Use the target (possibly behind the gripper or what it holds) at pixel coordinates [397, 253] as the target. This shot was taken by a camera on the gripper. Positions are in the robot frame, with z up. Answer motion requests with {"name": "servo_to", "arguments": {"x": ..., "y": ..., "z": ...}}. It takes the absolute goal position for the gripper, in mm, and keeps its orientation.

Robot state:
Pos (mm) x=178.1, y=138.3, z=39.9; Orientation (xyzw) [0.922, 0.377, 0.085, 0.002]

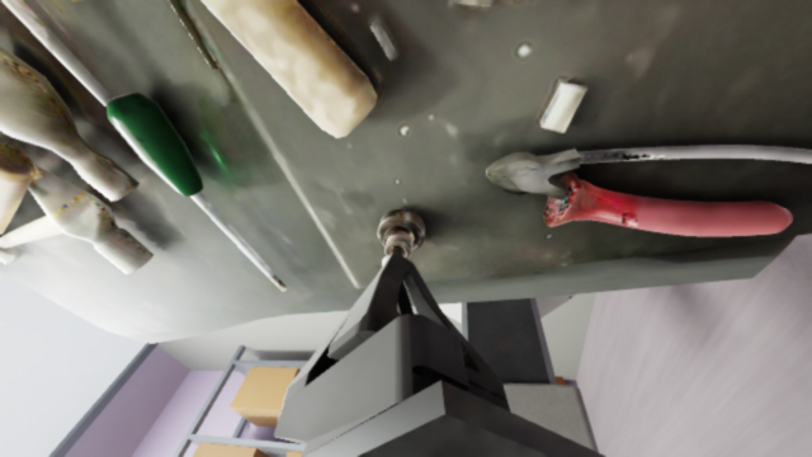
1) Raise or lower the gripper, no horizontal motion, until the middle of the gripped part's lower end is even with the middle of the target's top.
{"name": "servo_to", "arguments": {"x": 178.1, "y": 138.3, "z": 32.0}}
